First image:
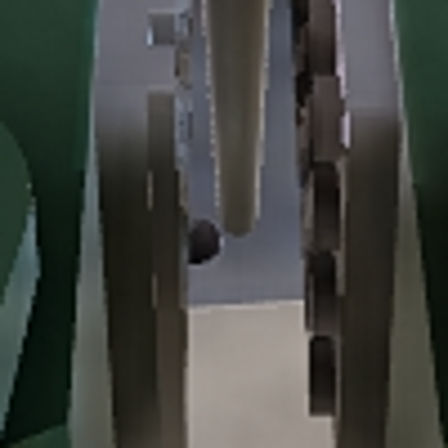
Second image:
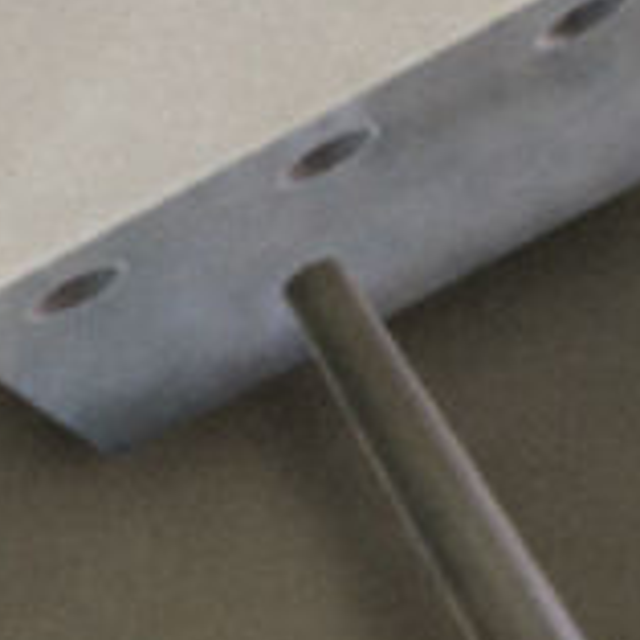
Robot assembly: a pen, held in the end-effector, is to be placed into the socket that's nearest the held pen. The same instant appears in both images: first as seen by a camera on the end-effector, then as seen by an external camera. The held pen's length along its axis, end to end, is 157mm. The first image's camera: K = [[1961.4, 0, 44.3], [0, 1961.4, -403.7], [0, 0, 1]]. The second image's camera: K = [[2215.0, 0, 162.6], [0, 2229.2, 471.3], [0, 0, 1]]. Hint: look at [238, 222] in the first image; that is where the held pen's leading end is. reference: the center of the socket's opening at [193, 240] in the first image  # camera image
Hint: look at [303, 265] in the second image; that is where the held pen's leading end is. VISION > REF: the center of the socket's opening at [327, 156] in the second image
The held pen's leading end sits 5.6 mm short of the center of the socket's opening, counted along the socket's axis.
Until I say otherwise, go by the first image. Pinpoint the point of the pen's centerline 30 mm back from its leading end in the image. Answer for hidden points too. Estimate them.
[236, 48]

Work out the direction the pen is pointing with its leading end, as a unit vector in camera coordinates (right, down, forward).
[0.07, 0.74, 0.67]

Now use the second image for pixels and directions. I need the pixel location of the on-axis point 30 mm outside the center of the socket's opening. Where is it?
[578, 625]

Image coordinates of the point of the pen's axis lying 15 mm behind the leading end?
[436, 489]

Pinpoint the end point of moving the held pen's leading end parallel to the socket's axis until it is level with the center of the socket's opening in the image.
[258, 179]

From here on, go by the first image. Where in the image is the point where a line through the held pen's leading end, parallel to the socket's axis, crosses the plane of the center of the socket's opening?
[237, 259]

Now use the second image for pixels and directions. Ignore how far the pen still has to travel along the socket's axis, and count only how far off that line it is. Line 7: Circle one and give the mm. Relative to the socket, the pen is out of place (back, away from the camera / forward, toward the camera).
Forward, toward the camera, 3 mm

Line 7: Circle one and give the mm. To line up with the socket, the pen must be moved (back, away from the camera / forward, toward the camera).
Back, away from the camera, 3 mm

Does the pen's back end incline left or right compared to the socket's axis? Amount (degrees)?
right, 3 degrees

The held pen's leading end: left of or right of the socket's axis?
left

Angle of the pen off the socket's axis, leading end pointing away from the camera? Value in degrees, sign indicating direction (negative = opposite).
+10

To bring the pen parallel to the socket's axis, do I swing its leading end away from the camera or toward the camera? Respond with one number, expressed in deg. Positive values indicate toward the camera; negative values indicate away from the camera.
+10

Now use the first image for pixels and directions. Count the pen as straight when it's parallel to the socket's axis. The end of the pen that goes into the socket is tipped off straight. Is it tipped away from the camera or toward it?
away
